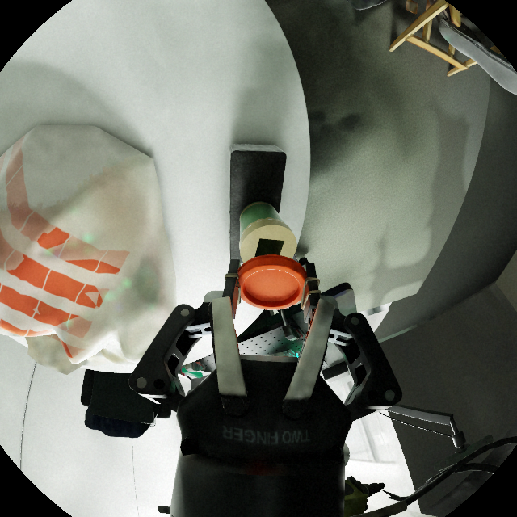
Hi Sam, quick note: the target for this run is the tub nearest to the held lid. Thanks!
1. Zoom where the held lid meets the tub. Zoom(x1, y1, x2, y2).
zoom(210, 190, 350, 330)
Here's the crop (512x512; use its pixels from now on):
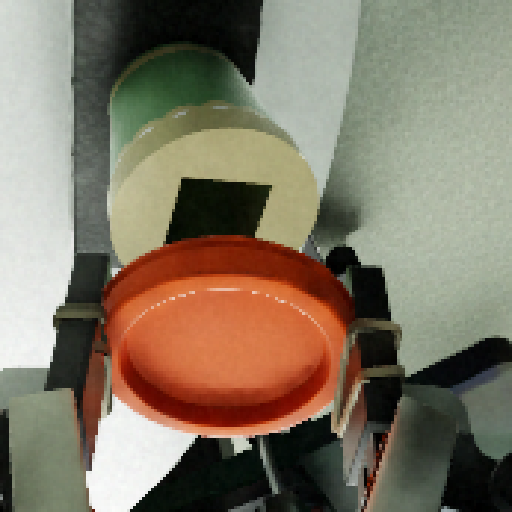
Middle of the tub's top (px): (216, 219)
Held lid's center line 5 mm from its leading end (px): (225, 355)
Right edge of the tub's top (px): (318, 186)
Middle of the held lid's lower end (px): (225, 335)
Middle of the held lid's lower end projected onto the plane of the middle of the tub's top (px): (195, 239)
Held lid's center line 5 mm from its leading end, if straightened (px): (231, 354)

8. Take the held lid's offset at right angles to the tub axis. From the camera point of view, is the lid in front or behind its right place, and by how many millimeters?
Behind, 4 mm
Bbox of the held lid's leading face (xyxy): [93, 235, 358, 414]
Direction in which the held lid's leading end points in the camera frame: [0.06, -0.67, 0.74]
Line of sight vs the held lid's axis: 47.9°
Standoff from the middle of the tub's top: 30 mm
